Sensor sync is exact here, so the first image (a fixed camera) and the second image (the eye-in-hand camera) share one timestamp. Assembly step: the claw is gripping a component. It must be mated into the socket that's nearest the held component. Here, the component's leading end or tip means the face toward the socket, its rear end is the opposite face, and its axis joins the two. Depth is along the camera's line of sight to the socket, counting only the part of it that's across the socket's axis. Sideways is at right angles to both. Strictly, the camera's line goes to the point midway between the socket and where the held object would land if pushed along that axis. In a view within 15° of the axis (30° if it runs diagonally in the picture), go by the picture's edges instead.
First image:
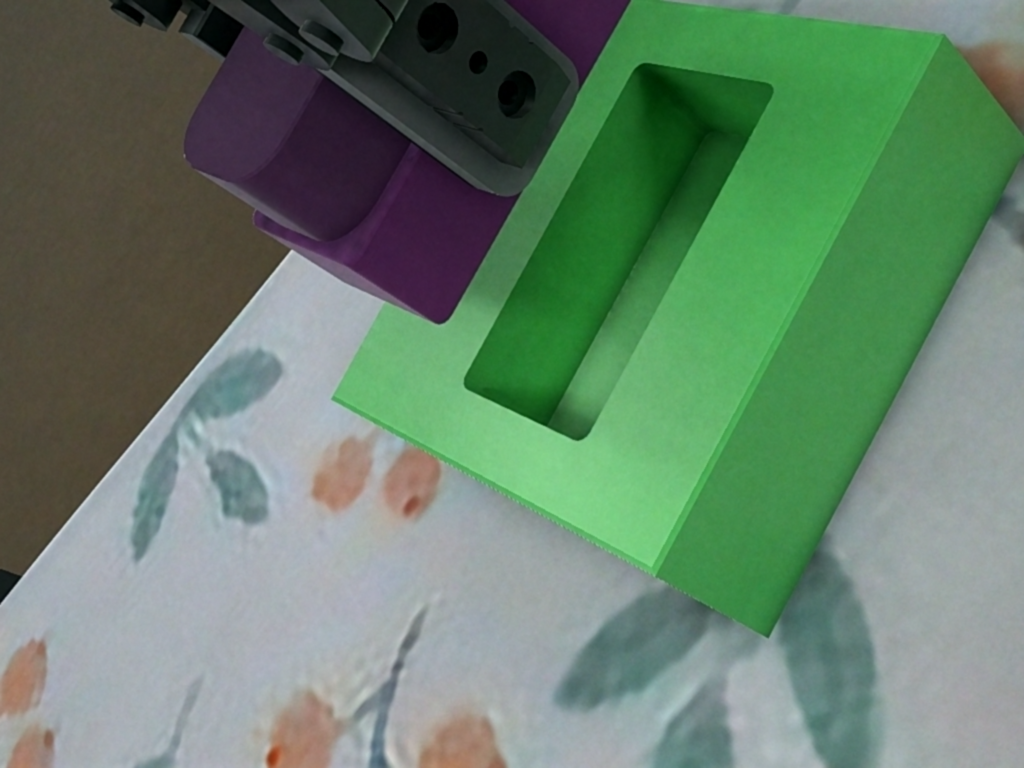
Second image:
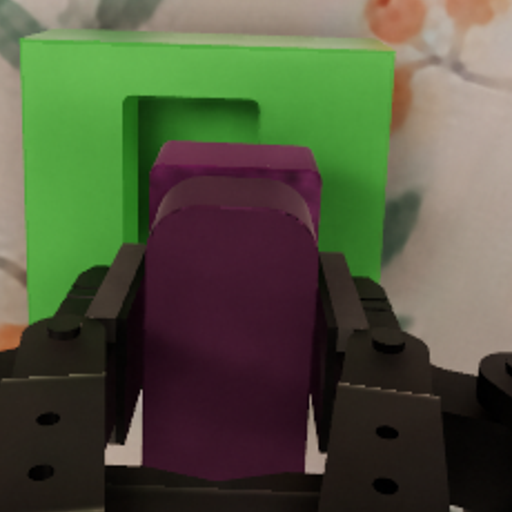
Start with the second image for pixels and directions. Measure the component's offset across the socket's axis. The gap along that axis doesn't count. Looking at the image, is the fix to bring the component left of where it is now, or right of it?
The fix is to bring it left.

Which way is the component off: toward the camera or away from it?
Away from the camera, 2.7 mm.

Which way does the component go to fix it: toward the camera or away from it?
Toward the camera, 2.7 mm.
